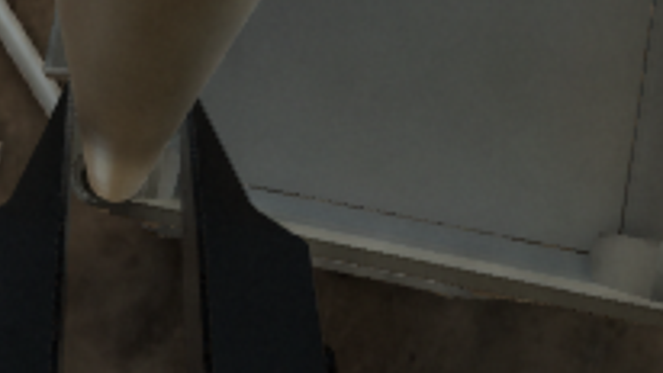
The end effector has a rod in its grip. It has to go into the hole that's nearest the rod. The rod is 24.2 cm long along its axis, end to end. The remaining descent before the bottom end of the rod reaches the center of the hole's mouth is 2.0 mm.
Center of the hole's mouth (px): (103, 172)
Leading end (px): (116, 172)
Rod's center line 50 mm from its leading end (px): (119, 154)
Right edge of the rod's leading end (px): (145, 172)
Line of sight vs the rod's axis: 4 deg
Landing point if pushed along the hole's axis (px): (116, 173)

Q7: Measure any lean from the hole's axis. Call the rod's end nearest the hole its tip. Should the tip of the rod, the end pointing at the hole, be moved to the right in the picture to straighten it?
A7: Yes

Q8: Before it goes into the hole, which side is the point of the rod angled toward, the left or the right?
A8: It's angled toward the left.

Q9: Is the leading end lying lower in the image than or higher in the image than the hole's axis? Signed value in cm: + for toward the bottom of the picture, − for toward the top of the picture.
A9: 0.04

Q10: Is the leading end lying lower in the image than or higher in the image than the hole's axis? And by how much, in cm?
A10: Lower, 0.04 cm
